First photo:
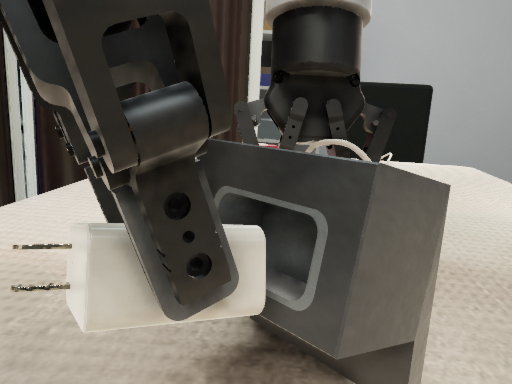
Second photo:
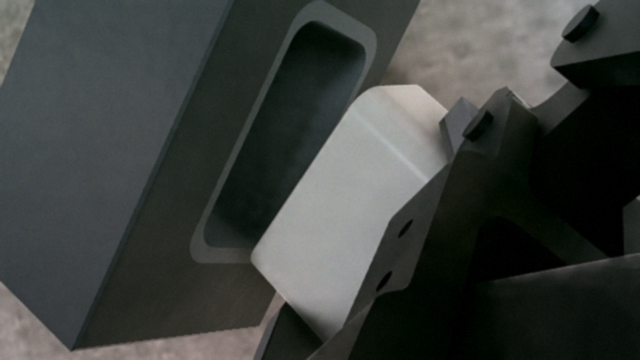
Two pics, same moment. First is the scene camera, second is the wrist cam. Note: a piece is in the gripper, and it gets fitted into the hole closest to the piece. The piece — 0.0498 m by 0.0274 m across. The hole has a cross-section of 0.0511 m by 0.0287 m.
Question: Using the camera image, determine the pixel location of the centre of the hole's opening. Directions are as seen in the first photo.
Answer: (257, 241)
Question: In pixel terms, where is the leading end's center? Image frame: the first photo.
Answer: (231, 263)
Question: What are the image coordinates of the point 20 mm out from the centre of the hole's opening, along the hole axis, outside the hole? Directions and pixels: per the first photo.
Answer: (213, 238)
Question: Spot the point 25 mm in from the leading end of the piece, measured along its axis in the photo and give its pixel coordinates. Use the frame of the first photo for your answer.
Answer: (160, 266)
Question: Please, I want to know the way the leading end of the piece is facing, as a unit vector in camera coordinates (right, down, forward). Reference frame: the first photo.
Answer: [0.88, 0.04, 0.48]
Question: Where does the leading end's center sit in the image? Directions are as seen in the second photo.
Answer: (332, 174)
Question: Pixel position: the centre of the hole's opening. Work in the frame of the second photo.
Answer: (288, 143)
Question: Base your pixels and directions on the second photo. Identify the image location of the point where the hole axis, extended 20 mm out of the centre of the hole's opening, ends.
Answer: (360, 186)
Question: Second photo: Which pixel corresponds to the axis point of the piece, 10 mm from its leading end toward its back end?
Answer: (364, 205)
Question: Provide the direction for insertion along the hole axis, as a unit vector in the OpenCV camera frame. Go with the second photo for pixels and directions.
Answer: [-0.74, -0.46, 0.50]
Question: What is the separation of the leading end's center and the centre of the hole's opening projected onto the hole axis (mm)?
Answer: 8.0
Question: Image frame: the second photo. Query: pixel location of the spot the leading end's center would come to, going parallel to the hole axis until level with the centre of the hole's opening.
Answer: (306, 158)
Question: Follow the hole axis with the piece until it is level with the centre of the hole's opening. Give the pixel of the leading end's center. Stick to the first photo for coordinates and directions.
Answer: (248, 264)
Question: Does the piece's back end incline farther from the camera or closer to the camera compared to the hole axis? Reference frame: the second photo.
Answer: Farther
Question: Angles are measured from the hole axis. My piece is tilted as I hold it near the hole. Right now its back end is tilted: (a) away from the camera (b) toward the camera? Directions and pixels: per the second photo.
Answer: a
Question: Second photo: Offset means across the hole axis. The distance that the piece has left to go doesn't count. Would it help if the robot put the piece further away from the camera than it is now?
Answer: No
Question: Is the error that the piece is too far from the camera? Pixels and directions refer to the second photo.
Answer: Yes
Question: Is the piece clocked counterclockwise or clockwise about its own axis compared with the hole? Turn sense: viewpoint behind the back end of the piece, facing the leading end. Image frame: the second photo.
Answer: Counterclockwise
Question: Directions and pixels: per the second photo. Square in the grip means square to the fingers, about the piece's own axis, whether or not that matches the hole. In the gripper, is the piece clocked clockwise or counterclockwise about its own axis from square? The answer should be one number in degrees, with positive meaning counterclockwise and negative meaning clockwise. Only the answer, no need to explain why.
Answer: 11
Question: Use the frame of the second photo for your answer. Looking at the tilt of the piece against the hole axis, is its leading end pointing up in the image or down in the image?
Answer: Up
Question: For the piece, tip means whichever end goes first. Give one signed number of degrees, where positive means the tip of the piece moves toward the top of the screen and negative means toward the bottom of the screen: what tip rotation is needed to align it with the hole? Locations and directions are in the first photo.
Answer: -3
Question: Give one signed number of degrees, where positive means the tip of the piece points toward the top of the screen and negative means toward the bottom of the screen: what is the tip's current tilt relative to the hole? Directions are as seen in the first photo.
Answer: 3
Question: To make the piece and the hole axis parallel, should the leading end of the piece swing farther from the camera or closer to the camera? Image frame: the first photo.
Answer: Farther
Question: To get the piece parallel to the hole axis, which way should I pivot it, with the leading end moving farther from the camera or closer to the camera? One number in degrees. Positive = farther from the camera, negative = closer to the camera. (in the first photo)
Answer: 15
